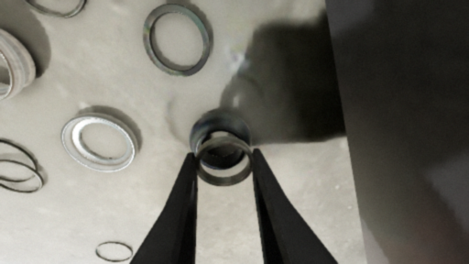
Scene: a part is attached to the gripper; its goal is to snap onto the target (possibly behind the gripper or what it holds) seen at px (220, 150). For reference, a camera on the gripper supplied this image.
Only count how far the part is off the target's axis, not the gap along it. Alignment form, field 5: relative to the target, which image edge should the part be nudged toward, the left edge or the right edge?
Left edge

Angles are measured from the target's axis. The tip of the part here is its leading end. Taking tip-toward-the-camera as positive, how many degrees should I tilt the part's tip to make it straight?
-4 degrees

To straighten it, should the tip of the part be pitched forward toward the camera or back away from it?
The tip should be pitched back away from the camera.

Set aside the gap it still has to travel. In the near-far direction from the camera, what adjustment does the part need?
Move it farther from the camera.

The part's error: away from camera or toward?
Toward the camera.
